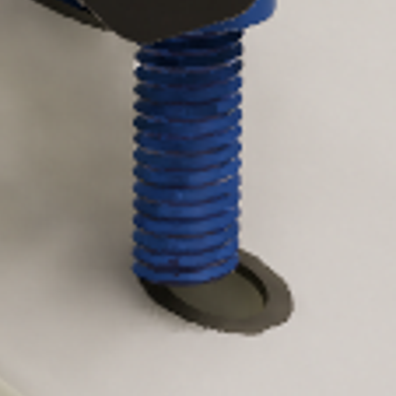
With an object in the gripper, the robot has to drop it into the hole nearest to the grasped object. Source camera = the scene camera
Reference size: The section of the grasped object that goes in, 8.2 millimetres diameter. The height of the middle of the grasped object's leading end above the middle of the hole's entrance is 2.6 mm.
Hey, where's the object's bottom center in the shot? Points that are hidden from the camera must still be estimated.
[185, 268]

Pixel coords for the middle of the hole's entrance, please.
[214, 283]

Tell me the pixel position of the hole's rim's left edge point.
[161, 263]

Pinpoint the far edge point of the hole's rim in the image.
[225, 255]

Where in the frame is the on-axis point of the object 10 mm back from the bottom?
[187, 141]

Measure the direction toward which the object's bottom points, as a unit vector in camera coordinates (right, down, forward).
[-0.03, 0.99, 0.16]

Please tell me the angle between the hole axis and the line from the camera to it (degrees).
59

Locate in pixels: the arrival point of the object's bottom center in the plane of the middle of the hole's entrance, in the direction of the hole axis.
[175, 296]

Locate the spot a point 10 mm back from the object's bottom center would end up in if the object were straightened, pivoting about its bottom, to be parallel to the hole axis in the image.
[226, 158]

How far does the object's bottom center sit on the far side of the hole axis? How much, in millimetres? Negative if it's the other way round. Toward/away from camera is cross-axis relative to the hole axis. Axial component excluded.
-4

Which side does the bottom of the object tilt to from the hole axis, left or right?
Right

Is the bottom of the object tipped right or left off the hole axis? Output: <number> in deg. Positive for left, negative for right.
-19

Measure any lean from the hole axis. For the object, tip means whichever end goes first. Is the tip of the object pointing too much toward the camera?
Yes

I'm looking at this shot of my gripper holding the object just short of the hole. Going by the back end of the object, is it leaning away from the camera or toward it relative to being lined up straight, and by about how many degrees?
Away from the camera, 9°

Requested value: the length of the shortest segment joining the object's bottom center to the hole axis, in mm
5
